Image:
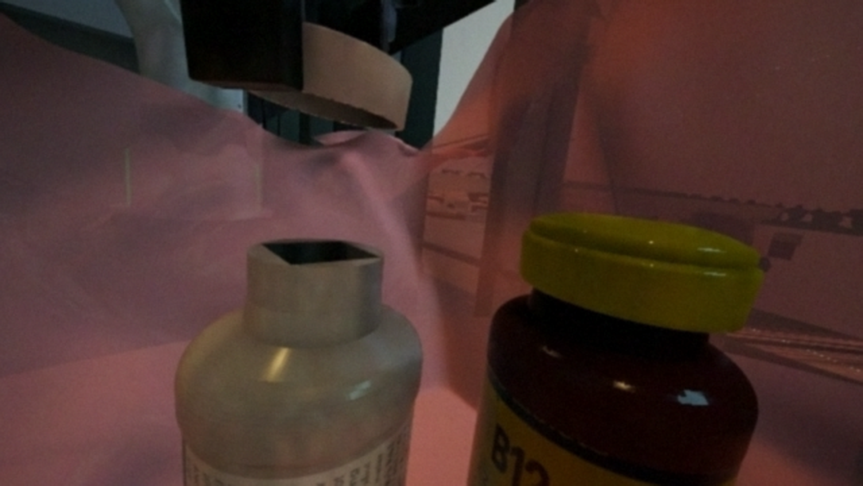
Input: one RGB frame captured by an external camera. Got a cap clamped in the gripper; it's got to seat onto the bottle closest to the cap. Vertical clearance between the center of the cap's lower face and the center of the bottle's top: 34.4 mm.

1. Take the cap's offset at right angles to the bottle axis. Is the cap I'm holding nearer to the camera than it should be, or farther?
It's farther than it should be.
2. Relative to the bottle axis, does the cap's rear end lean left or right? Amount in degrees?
Right, 4.4°
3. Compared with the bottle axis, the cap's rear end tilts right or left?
Right
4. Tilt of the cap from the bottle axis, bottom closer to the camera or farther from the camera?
Farther
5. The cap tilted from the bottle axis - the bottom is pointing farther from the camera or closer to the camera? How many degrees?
Farther, 3.9°
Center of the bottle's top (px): [320, 250]
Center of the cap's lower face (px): [330, 111]
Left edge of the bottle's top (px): [247, 247]
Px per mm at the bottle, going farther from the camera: 0.9
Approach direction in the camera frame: [-0.11, 0.98, 0.17]
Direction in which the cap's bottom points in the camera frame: [-0.20, 0.96, 0.21]
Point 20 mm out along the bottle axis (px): [325, 165]
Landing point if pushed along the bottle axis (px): [323, 240]
